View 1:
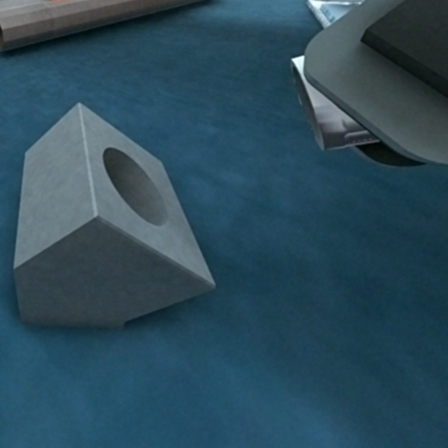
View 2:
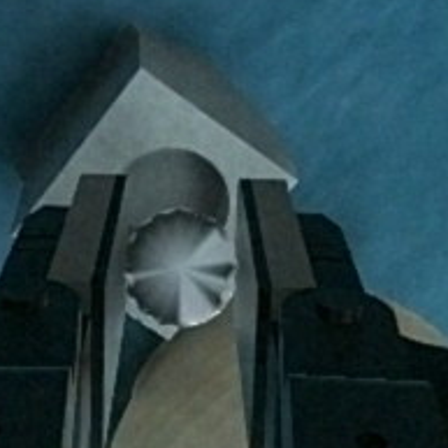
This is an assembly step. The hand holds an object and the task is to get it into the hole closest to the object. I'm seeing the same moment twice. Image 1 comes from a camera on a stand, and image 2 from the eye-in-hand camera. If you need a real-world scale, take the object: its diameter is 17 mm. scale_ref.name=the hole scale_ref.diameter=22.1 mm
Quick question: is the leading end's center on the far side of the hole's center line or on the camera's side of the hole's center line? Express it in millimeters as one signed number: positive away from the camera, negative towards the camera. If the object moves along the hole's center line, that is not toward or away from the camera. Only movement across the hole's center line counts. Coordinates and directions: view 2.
-4.6
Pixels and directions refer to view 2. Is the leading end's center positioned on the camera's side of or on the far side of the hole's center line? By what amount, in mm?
4.6 mm to the camera's side
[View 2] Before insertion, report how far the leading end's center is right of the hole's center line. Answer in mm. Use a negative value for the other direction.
0.9
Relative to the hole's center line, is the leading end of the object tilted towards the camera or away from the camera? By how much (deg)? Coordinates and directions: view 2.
25° away
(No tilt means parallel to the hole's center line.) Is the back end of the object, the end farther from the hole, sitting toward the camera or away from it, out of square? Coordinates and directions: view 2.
Toward the camera
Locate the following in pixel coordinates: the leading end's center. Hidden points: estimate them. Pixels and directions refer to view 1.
(306, 104)
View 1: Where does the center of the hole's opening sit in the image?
(135, 183)
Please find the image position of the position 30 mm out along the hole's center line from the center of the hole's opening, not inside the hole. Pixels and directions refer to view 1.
(253, 106)
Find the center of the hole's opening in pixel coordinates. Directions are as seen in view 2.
(170, 204)
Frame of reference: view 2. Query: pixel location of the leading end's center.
(181, 266)
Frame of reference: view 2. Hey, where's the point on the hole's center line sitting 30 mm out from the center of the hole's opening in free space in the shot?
(176, 277)
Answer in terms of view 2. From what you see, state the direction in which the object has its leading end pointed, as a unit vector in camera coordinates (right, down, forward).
[0.00, 0.22, 0.97]
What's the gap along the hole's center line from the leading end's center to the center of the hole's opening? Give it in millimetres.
36.0 mm
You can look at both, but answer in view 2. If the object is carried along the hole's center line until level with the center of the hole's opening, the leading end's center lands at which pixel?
(172, 181)
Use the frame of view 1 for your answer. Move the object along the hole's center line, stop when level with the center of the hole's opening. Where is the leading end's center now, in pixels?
(145, 200)
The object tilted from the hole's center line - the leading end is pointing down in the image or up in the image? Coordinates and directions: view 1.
up
